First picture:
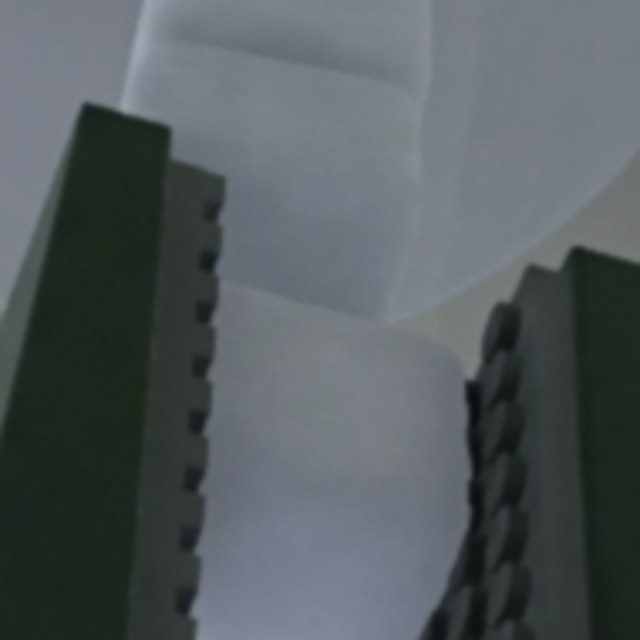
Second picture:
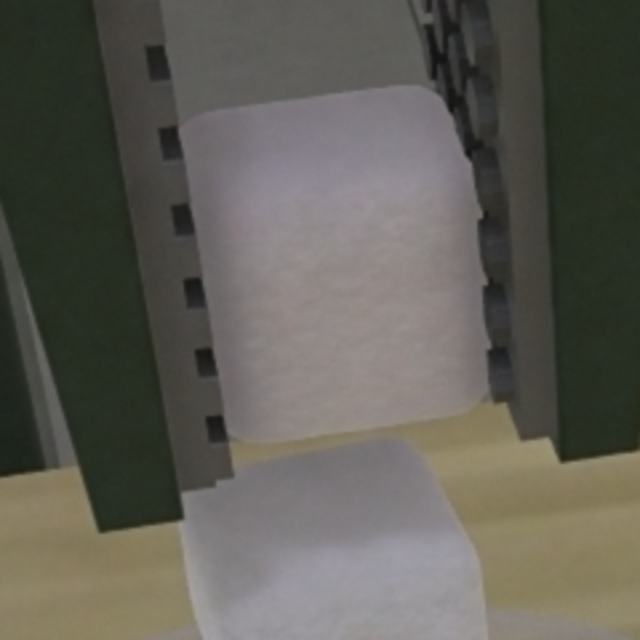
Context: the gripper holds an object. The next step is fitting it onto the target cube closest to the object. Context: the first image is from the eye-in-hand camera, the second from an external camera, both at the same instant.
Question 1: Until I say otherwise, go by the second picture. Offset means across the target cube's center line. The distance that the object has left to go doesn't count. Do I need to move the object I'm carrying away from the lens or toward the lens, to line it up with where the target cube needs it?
I need to move it toward the lens.
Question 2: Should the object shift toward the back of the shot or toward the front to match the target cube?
Toward the front
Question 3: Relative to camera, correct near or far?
Near
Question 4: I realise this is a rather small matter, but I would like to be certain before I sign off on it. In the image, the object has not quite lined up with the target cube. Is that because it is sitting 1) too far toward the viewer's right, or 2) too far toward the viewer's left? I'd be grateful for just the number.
1
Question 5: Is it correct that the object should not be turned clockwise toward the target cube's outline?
Yes
